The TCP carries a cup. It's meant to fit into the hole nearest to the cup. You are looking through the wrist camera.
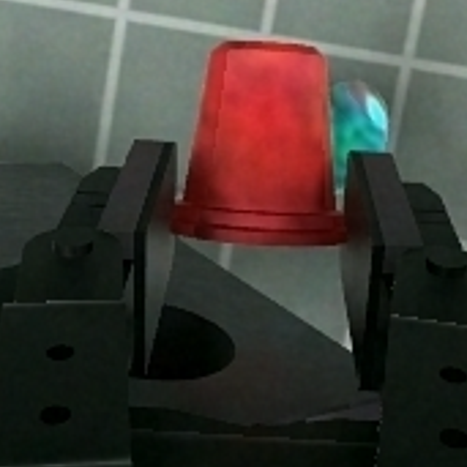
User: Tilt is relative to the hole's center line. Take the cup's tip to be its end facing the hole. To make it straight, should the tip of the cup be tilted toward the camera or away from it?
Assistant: The tip should be tilted 11° away from the camera.
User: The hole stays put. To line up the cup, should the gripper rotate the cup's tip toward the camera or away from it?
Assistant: Rotate the tip 11° away from the camera.
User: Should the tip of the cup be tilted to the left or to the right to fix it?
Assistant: The tip should be tilted to the left.
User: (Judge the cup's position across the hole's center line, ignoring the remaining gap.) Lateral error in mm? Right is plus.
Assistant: 15.5 mm
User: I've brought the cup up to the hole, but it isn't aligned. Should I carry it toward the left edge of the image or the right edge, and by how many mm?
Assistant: The left edge, 15.5 mm
